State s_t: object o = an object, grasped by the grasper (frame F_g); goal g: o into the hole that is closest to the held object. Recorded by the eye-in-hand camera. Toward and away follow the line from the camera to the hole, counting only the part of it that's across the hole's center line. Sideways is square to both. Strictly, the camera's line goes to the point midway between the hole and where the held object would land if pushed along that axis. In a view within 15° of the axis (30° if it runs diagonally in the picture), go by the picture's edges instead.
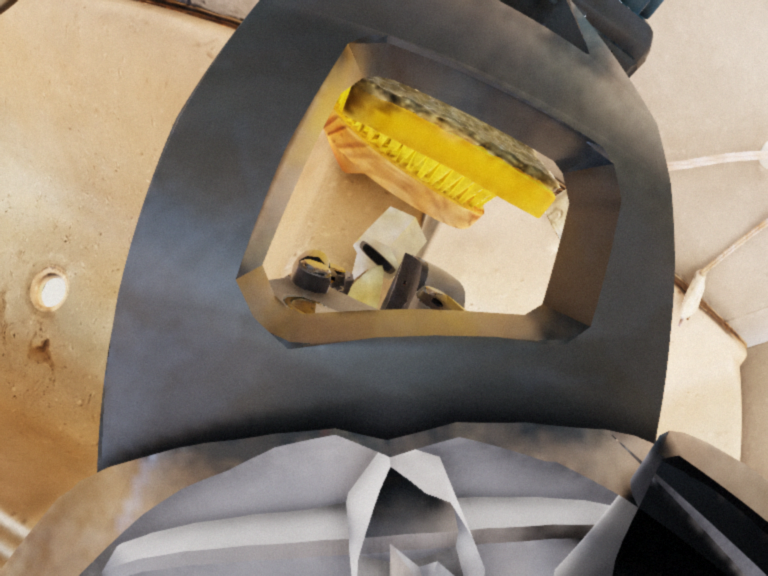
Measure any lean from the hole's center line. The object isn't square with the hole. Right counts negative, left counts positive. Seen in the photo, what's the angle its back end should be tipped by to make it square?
10.6°
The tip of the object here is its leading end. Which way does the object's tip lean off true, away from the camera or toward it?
Toward
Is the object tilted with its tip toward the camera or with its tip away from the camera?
It's tilted 9.7° with its tip toward the camera.
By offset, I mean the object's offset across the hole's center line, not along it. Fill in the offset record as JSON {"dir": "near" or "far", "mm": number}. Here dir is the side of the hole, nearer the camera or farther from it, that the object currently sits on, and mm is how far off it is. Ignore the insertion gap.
{"dir": "far", "mm": 1.5}
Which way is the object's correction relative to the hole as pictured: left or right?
Left
